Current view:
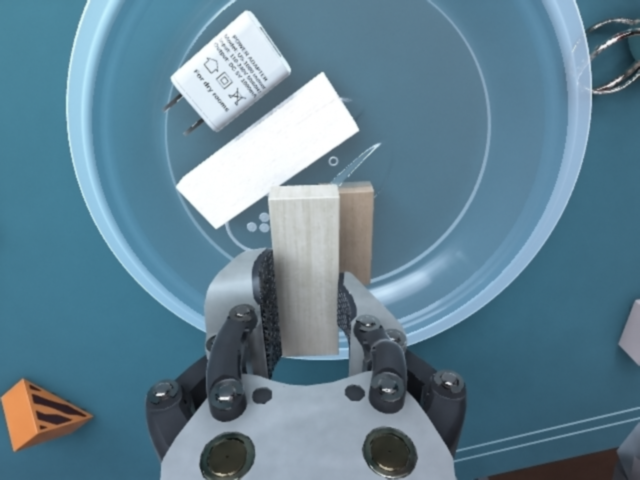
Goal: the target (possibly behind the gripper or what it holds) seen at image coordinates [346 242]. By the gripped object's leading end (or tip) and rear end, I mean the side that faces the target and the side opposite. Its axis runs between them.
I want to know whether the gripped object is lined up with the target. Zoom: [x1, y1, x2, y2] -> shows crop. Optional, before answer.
[160, 130, 400, 370]
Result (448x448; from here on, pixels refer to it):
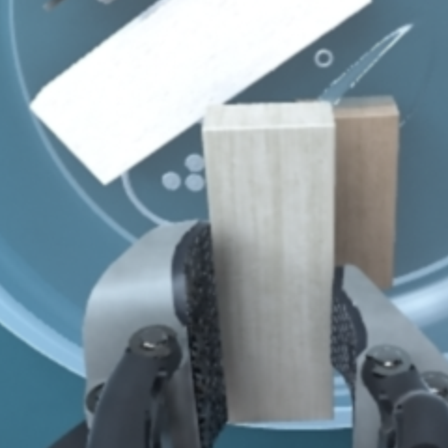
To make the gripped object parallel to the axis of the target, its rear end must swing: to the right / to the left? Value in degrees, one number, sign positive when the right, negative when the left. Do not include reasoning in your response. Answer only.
0
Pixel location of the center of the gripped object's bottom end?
(275, 260)
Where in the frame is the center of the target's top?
(347, 210)
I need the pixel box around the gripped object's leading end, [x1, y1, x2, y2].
[206, 100, 330, 388]
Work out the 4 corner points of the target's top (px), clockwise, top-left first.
(293, 117), (402, 112), (394, 291), (299, 295)
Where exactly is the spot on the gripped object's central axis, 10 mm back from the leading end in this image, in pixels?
(275, 281)
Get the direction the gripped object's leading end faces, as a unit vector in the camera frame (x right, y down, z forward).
[-0.03, -0.49, 0.87]
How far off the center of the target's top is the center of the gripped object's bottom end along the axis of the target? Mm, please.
21 mm
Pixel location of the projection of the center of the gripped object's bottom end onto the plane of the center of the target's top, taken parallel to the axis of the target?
(274, 220)
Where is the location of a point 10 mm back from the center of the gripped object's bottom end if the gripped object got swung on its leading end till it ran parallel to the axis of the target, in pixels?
(275, 282)
